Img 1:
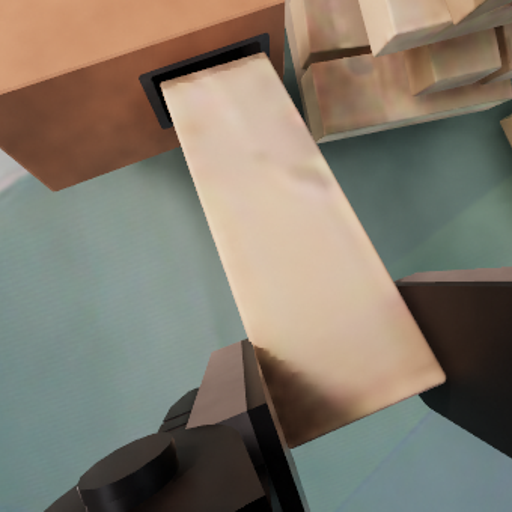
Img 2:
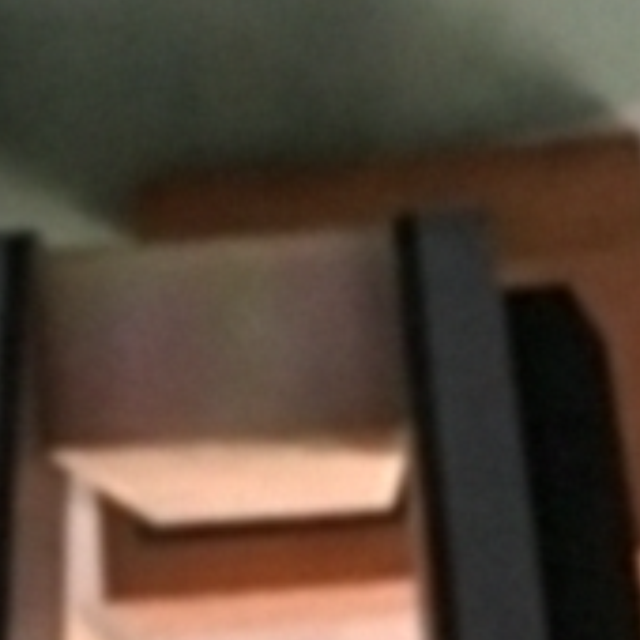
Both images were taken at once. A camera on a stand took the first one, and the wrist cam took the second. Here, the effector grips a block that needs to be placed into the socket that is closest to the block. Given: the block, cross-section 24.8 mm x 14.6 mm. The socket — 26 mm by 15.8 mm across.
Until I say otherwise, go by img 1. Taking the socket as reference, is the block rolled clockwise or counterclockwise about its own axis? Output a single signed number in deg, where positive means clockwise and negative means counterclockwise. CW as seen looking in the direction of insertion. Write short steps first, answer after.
Across its leading end, its midline runs from [168, 106] to [266, 76]
Matched to the socket, that would run from [168, 107] to [266, 75]
So it's rolled about 1° clockwise
So: 1
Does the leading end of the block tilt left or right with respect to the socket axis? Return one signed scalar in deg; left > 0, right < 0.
-1
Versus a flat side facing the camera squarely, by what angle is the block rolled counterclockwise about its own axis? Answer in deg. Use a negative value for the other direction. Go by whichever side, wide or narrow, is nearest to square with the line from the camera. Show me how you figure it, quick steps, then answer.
Across its leading end, its midline runs from [168, 106] to [266, 76]
Square to the camera, that would run from [171, 112] to [265, 69]
So it's rolled about 10° clockwise
So: -10
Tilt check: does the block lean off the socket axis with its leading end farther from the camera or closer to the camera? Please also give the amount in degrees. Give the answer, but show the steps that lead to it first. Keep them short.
Leading end at [218, 91]
50 mm back along its center line: [299, 273]
If it were straight, that would be at [307, 277]
The difference has a component of 5.7 px closer to the camera
At about 1.09 px/mm, that's 5.7 / 1.09 = 5.2 mm
Its rear end leans asin(5.2 / 50) = 6° that way, so its leading end points farther from the camera
So: 6 degrees farther
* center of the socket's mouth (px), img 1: [211, 84]
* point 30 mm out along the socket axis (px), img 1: [259, 185]
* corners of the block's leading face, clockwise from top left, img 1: [158, 81], [265, 49], [268, 99], [176, 128]
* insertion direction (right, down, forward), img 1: [-0.39, -0.86, 0.32]
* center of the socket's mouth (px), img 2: [275, 449]
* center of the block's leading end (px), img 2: [266, 447]
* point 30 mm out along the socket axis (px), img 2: [247, 387]
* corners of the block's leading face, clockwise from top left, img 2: [143, 386], [380, 369], [392, 506], [151, 523]
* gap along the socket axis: 2.7 mm
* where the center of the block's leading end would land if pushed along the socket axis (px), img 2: [269, 451]
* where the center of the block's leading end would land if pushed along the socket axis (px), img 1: [214, 83]
